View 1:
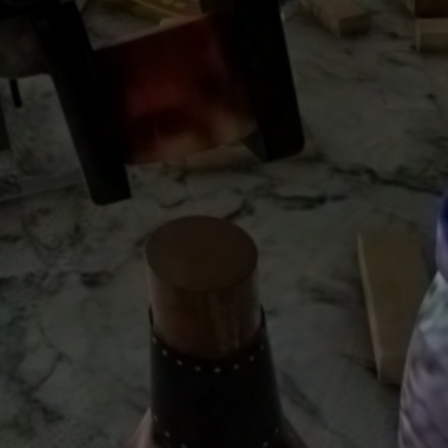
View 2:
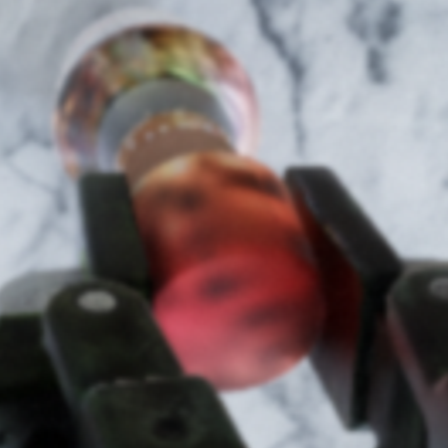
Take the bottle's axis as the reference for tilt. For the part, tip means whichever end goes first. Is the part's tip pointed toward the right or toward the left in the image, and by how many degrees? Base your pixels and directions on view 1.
Toward the right, 11°
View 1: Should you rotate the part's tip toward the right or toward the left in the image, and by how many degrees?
Toward the left, 11°
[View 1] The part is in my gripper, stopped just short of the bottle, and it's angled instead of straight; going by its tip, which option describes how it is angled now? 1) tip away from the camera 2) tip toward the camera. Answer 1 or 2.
2
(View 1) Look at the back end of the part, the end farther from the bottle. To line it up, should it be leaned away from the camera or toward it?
Toward it
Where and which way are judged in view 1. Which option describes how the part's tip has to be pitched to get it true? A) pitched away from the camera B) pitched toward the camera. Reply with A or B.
A
